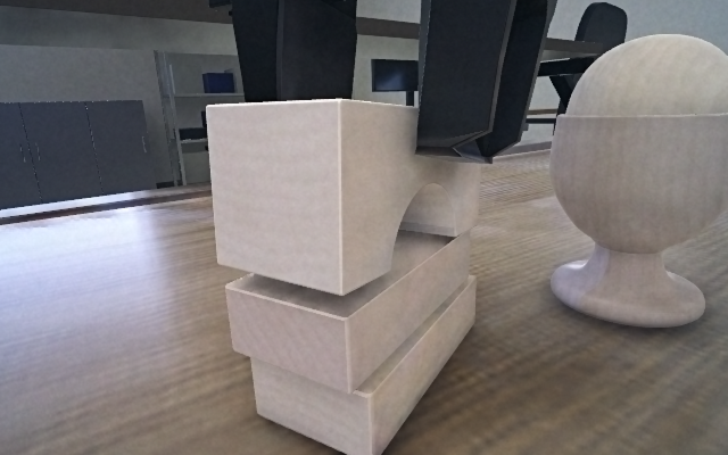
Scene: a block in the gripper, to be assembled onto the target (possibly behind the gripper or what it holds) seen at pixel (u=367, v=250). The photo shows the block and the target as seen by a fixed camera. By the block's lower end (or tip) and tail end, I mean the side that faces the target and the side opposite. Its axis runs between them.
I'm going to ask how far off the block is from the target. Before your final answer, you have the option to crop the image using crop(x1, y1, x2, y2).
crop(160, 20, 570, 430)
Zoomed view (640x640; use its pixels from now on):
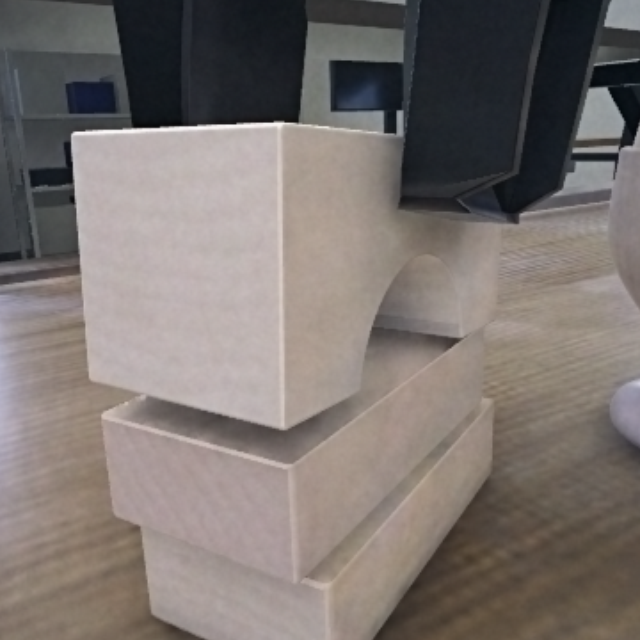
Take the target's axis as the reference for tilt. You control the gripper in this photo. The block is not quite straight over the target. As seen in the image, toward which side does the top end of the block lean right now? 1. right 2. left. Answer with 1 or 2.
1
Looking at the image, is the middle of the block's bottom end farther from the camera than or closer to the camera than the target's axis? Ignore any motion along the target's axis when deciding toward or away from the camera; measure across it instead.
closer
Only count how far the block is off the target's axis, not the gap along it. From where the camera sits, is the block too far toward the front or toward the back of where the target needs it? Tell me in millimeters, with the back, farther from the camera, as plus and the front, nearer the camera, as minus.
-2 mm
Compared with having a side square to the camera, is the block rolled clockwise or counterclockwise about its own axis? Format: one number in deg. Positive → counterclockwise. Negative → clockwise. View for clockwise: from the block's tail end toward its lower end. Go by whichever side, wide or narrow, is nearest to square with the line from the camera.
-32
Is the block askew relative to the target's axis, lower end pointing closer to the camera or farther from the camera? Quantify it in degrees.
closer, 3°
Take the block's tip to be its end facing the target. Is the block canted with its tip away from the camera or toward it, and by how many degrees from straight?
Tip toward the camera, 3°
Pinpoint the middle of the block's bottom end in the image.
(328, 346)
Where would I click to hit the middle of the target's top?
(324, 359)
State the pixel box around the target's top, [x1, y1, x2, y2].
[94, 304, 488, 466]
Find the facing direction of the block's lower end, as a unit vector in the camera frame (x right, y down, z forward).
[0.00, 0.98, 0.22]
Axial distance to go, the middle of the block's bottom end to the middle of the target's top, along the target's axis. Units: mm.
2 mm
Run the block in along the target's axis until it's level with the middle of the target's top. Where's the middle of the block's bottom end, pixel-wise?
(328, 363)
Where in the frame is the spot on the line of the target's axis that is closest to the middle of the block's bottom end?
(323, 343)
